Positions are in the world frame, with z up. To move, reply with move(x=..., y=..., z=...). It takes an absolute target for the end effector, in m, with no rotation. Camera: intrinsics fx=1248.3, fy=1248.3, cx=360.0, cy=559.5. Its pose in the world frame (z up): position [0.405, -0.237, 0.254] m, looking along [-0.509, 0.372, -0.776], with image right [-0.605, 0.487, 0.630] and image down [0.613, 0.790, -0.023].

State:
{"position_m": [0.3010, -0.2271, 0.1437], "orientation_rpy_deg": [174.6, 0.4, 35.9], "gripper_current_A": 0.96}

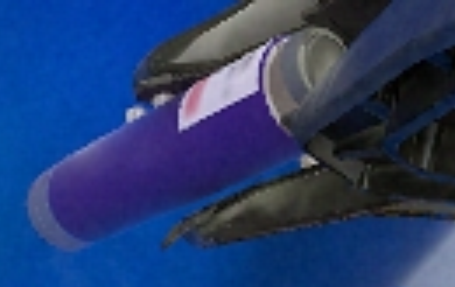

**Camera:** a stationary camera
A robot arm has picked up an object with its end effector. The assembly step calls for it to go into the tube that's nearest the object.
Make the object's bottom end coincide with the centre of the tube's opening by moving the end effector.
move(x=0.3004, y=-0.2255, z=0.1413)
